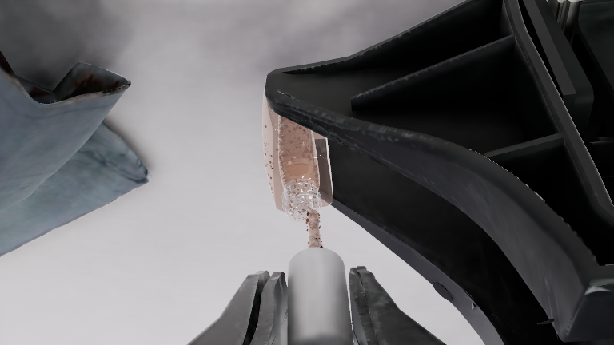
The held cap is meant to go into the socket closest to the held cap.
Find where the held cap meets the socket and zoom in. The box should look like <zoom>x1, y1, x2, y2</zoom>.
<zoom>240, 180, 380, 320</zoom>
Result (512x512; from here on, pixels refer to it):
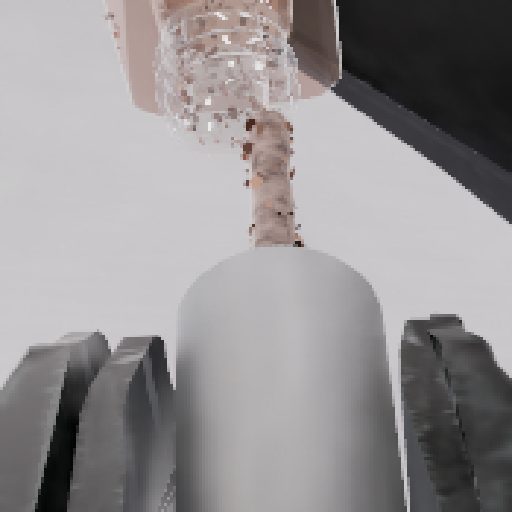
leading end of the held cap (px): (266, 125)
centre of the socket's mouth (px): (229, 119)
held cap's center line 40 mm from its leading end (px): (287, 483)
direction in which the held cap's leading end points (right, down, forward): [-0.03, -0.52, 0.85]
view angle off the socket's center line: 50 degrees
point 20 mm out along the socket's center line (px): (240, 322)
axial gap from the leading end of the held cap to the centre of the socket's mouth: 3 mm
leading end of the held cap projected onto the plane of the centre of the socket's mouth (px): (264, 97)
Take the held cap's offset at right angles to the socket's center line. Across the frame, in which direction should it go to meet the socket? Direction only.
left
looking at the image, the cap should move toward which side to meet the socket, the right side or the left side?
the left side
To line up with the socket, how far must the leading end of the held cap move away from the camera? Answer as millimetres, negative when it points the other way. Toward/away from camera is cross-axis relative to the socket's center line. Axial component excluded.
3
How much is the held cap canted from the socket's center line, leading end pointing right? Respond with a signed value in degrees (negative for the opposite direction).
1
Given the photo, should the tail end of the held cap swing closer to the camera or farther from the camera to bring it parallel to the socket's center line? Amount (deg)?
farther, 15 degrees
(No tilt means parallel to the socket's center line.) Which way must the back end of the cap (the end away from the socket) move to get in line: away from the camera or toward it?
Away from the camera
